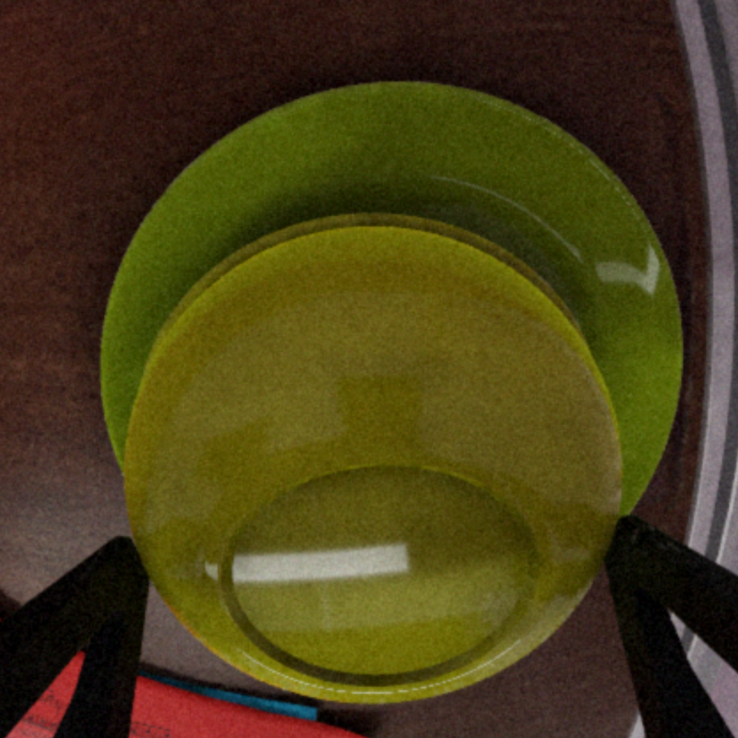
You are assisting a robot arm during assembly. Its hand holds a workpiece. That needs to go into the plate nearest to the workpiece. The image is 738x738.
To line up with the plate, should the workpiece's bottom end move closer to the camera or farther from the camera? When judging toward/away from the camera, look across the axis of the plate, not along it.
Closer

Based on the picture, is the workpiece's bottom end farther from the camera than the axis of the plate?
Yes

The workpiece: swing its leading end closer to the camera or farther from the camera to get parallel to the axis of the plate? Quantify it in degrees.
1° farther

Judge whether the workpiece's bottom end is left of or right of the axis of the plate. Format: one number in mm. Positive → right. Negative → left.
-10
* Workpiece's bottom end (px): [372, 459]
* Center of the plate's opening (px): [408, 414]
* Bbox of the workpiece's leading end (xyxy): [141, 213, 596, 622]
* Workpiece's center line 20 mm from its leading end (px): [375, 504]
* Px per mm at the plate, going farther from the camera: 3.8
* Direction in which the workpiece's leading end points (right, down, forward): [-0.03, -0.12, 0.99]
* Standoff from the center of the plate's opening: 2 mm
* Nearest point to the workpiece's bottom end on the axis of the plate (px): [409, 418]
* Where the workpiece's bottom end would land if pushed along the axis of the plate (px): [371, 454]
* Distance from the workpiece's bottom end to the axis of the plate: 14 mm
